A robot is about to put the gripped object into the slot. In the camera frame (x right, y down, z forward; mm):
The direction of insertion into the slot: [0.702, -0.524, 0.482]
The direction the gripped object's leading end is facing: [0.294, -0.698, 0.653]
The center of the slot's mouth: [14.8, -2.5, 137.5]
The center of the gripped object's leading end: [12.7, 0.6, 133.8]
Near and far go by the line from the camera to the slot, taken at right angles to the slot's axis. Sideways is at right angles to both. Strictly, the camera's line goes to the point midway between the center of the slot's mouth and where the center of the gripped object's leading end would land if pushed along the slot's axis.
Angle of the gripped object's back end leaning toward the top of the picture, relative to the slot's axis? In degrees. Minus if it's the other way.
-24
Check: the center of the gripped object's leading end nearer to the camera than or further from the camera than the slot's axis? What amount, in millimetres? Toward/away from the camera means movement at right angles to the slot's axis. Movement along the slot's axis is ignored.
1 mm nearer
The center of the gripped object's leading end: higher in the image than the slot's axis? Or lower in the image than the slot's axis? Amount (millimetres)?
1 mm lower
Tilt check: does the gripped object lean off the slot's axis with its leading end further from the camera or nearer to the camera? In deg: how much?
15° further
